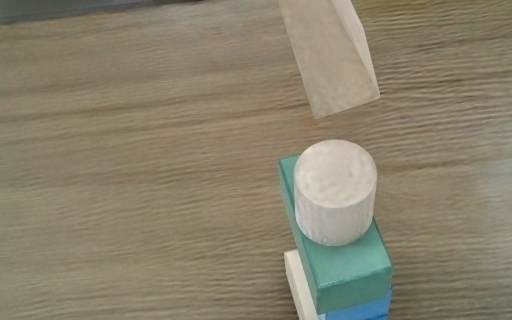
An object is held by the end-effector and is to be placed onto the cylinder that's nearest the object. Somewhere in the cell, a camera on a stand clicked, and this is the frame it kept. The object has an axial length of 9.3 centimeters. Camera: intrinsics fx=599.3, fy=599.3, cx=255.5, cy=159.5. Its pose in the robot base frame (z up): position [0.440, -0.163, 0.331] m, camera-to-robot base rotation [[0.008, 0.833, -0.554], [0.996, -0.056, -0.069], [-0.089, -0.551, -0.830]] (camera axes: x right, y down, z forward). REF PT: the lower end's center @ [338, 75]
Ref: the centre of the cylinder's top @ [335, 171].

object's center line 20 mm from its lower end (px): [321, 35]
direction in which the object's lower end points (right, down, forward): [0.35, 0.45, 0.82]
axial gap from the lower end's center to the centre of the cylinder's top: 40 mm
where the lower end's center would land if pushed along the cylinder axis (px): [335, 149]
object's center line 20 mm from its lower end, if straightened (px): [340, 28]
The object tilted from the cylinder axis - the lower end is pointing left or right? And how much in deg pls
15° right
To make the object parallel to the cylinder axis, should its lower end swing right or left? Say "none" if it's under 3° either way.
left
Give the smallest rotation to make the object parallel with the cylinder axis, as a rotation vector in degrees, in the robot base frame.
[-15, -5, 0]
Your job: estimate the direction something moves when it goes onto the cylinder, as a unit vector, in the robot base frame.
[0.00, 0.00, -1.00]
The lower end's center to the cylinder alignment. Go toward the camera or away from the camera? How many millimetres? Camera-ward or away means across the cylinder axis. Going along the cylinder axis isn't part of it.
9 mm toward
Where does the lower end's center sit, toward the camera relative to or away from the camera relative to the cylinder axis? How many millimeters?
9 mm away
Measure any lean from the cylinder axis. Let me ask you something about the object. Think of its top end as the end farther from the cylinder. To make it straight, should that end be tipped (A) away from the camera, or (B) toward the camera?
A
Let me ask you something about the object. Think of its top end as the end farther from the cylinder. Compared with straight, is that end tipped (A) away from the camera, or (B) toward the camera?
B
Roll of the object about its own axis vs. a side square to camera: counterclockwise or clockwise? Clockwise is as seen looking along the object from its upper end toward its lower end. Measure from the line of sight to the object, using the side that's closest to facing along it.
clockwise
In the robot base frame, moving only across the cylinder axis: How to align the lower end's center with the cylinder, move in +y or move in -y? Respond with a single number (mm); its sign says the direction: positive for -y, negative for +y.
+1
